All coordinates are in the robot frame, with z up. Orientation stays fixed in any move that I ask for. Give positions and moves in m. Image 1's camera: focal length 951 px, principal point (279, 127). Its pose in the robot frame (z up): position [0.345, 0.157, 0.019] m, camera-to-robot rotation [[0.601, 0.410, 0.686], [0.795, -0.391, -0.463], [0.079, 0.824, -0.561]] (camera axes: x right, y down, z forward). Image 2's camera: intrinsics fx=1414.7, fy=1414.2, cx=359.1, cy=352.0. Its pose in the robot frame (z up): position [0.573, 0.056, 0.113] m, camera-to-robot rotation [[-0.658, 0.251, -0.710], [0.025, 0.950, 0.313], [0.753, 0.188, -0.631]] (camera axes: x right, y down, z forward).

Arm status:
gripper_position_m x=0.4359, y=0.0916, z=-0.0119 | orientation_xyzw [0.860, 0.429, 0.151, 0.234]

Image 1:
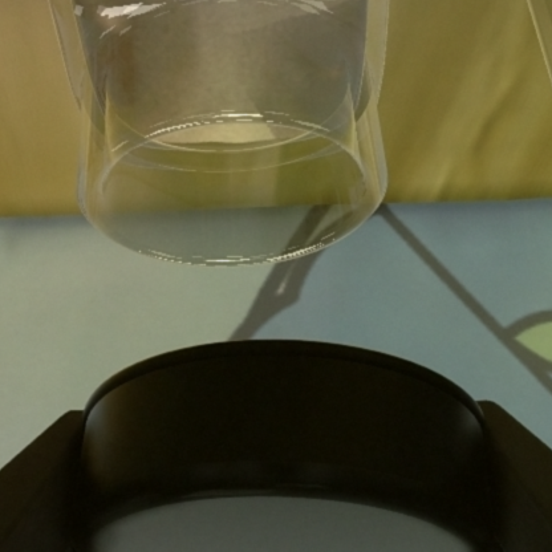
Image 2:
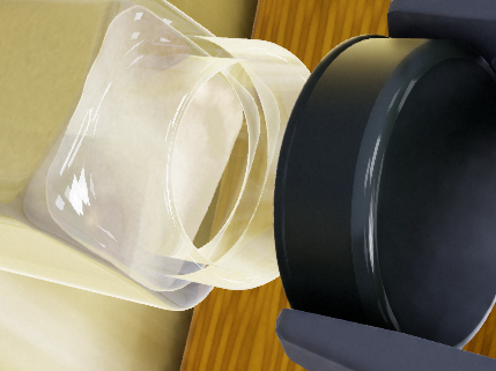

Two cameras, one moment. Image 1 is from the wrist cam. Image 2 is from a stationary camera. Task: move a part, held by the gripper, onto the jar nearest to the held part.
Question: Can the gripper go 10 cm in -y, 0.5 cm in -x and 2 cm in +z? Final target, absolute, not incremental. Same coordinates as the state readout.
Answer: x=0.4309, y=-0.0084, z=0.0081
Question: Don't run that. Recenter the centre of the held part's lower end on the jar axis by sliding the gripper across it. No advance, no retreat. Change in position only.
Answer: x=-0.0057, y=-0.0003, z=0.0000
